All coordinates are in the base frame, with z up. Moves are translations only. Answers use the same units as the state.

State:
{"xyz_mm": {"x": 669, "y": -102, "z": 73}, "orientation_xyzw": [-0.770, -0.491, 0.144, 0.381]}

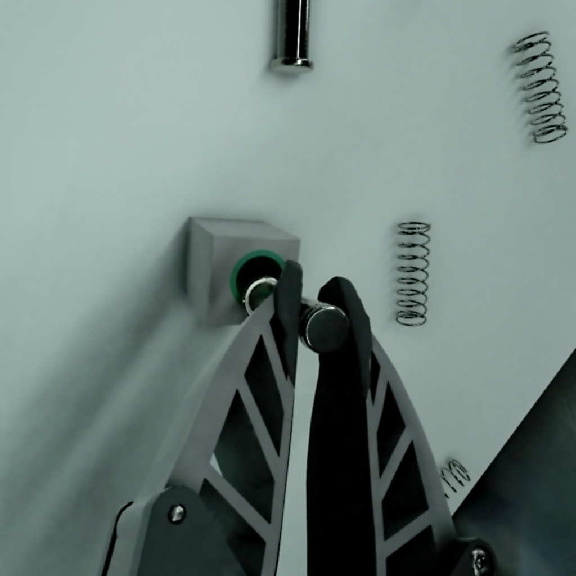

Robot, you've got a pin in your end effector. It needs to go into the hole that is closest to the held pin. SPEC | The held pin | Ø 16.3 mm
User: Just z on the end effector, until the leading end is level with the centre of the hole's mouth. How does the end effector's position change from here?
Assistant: {"x": 0, "y": 0, "z": -3}
